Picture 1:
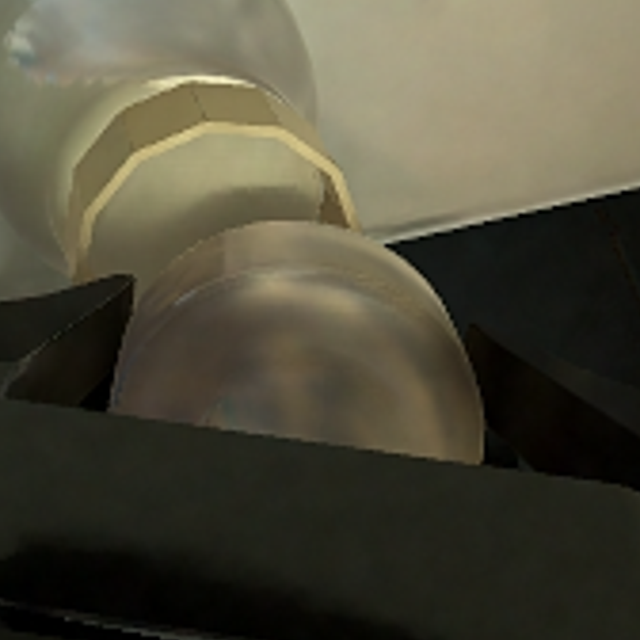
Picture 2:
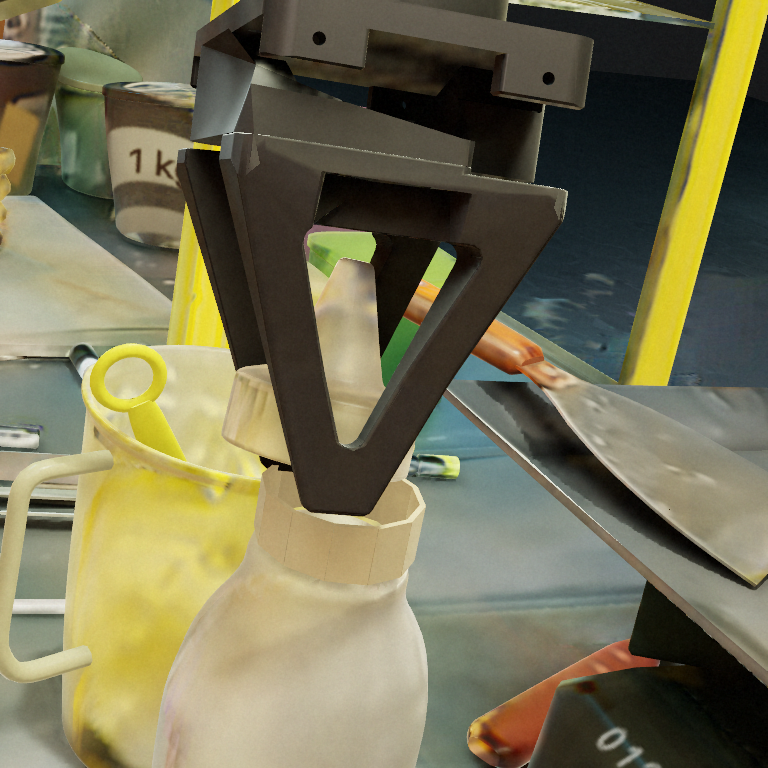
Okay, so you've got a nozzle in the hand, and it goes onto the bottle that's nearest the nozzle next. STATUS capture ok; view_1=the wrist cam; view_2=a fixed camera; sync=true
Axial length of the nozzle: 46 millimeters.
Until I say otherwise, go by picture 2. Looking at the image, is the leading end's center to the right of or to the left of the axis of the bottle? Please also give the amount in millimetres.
Left, 8.0 mm

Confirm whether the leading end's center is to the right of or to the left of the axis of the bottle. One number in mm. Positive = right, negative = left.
-8.0

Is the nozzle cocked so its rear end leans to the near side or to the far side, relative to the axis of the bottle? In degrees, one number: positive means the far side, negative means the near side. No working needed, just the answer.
17

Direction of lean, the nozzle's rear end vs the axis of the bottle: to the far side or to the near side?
Far side

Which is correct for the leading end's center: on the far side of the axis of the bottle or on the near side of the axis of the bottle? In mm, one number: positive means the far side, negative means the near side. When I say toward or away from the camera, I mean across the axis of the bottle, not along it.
-10.8

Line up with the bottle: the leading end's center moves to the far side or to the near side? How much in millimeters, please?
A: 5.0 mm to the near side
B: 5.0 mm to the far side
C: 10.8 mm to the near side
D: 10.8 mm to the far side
D

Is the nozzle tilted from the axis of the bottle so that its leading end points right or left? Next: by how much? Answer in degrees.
Left, 1 deg

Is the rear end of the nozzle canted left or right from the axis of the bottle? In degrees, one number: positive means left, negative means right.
-1

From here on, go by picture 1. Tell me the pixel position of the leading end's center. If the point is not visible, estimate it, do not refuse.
x=290, y=374

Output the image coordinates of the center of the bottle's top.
x=220, y=257

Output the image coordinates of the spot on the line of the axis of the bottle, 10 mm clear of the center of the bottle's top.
x=235, y=296

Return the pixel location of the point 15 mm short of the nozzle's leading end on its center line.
x=287, y=434

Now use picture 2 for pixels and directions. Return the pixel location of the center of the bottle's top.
x=344, y=489

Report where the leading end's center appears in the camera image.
x=314, y=460

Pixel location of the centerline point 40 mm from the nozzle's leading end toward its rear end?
x=348, y=285

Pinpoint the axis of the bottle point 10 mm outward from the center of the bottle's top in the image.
x=351, y=451

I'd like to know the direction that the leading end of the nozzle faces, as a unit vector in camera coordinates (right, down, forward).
[-0.19, 0.98, 0.07]

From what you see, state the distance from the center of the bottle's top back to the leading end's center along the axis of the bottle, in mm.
10.9 mm

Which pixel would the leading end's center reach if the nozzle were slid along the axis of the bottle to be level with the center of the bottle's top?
x=306, y=503

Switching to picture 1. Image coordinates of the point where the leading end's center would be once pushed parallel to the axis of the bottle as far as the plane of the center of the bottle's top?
x=271, y=328

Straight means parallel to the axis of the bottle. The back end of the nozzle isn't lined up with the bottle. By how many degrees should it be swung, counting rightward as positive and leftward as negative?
+12°

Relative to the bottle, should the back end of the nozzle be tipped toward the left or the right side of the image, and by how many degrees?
Toward the right side, 12 degrees

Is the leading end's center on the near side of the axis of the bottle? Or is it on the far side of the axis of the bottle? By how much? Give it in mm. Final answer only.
Far side, 13.2 mm

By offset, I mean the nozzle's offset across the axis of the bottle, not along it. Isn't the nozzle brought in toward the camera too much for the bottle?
No

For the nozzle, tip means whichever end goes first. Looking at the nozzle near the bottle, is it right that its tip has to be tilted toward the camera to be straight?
Yes

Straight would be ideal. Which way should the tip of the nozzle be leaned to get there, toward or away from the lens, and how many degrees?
Toward the lens, 12°
